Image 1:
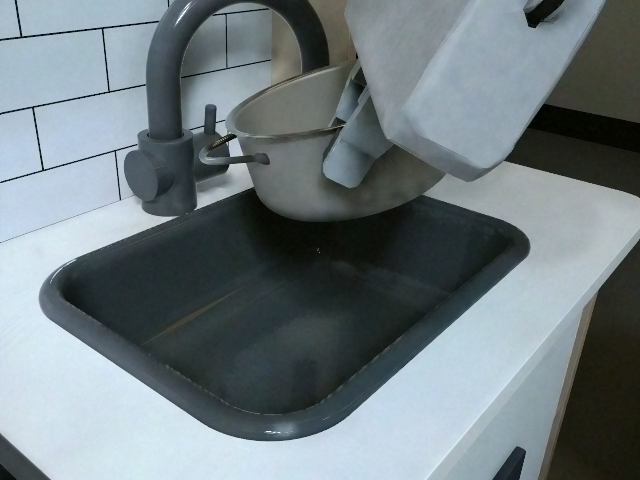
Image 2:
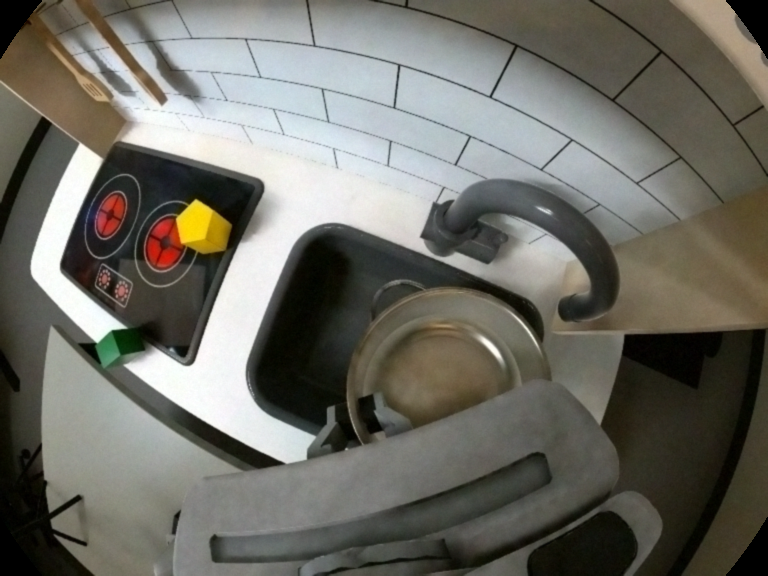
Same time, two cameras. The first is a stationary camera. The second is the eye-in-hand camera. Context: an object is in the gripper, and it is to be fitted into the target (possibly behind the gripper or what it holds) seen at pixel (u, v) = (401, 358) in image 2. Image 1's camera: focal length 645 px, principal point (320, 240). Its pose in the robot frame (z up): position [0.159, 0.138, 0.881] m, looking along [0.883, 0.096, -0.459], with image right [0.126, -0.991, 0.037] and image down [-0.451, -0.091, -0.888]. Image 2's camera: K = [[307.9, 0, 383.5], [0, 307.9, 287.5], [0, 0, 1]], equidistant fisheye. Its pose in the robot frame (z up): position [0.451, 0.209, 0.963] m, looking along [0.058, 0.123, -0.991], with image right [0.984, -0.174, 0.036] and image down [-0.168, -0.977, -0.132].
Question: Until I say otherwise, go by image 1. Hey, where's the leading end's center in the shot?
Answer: (359, 181)
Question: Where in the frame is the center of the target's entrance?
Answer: (303, 253)
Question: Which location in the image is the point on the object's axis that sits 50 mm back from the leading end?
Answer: (338, 94)
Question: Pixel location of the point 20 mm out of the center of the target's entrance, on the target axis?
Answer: (304, 220)
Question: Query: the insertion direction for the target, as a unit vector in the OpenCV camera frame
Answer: [-0.04, 0.89, 0.46]
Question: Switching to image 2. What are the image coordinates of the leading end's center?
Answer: (442, 392)
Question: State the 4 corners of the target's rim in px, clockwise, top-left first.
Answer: (314, 219), (545, 312), (481, 479), (244, 394)
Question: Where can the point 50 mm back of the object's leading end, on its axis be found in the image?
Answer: (454, 386)
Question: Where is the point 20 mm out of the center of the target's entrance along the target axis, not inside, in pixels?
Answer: (403, 360)
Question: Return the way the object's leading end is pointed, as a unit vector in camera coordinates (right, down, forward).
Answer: [0.05, 0.39, 0.92]
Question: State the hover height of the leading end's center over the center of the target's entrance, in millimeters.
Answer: 36.3 mm
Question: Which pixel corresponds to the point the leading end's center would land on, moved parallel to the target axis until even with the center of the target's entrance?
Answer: (433, 384)
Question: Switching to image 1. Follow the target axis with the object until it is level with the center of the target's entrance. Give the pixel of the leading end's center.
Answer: (355, 239)
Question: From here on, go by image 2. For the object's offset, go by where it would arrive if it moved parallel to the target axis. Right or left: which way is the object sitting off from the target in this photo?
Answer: right
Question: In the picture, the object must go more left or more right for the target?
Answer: More left
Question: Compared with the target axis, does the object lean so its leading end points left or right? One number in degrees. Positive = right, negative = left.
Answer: 5
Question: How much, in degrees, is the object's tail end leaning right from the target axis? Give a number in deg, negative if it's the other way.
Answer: -5
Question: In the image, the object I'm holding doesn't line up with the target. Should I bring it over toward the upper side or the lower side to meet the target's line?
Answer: upper
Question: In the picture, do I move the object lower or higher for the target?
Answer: Move it higher in the picture.
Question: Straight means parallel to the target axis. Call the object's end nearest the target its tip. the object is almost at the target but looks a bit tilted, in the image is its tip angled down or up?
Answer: its tip is angled down.
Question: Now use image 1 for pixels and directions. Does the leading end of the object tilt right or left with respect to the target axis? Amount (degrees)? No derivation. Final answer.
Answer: right, 17 deg
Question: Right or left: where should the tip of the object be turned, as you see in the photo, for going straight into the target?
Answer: left
